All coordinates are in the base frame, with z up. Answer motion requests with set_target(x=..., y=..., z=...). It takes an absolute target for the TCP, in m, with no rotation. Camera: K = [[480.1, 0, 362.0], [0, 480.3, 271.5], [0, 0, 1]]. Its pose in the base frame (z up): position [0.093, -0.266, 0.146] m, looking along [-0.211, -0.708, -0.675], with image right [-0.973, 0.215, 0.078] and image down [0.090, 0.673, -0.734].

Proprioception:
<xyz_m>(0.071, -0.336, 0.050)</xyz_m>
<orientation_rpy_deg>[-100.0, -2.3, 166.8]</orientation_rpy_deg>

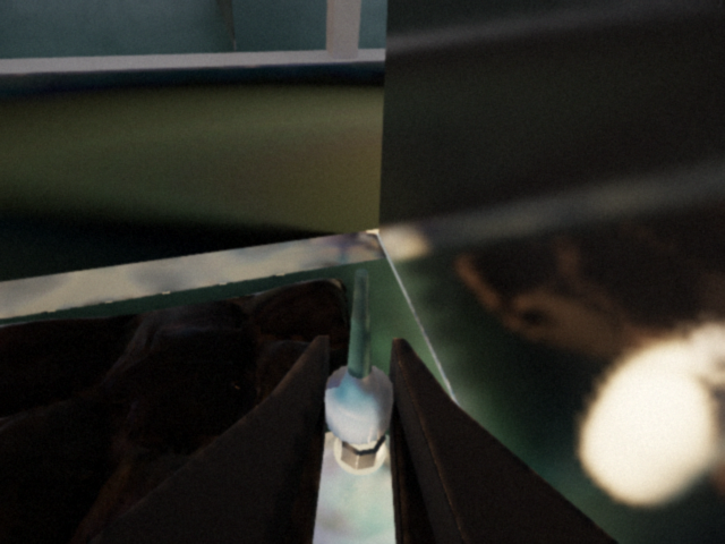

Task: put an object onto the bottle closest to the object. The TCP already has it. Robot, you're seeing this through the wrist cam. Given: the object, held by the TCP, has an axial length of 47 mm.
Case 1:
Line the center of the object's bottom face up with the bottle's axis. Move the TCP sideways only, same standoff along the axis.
set_target(x=0.069, y=-0.337, z=0.050)
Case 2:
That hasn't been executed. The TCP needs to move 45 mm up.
set_target(x=0.071, y=-0.336, z=0.095)
